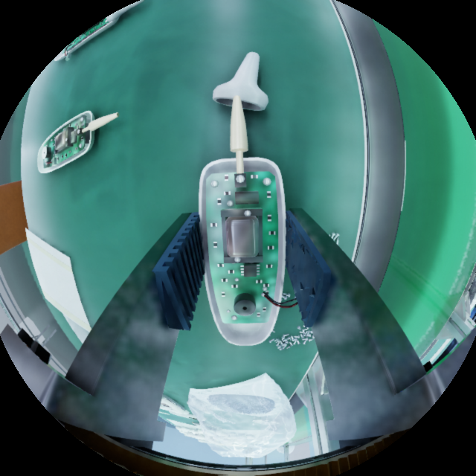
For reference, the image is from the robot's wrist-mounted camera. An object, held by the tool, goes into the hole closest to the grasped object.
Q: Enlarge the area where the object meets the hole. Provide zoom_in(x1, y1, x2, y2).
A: zoom_in(180, 40, 300, 160)
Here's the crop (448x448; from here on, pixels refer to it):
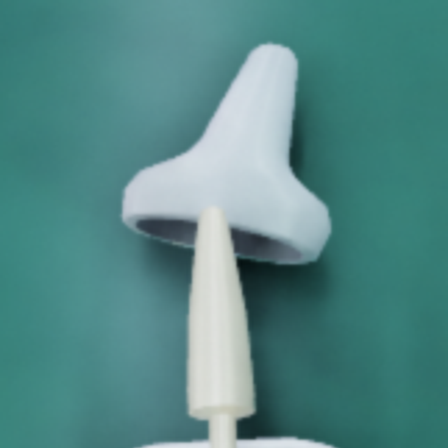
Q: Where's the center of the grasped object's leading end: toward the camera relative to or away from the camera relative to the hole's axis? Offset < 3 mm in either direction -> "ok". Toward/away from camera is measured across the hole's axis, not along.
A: Toward
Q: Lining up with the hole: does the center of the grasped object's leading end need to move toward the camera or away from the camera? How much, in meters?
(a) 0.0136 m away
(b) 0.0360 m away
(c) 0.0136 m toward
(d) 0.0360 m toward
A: a
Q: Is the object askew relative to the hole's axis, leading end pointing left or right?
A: Left
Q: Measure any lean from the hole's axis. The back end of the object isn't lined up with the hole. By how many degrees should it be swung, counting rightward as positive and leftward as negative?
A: -15.1°
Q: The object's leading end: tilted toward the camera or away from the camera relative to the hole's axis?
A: Away
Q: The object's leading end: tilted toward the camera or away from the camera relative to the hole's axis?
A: Away
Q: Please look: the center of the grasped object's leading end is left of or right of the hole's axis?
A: Left
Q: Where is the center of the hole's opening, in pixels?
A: [218, 238]
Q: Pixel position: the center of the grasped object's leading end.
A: [212, 212]
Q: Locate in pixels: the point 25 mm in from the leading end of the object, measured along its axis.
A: [222, 417]
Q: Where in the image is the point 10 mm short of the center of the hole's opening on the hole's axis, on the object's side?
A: [199, 304]
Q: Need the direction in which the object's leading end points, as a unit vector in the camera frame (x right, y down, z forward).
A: [-0.04, -0.97, -0.23]
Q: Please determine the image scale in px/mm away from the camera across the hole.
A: 2.7
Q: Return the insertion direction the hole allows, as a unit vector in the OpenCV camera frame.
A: [0.24, -0.91, -0.34]
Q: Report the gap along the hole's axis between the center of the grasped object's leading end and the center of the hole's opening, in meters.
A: 0.0025 m
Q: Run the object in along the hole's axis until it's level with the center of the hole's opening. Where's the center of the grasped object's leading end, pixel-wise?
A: [217, 194]
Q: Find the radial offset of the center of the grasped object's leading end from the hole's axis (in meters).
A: 0.0137 m
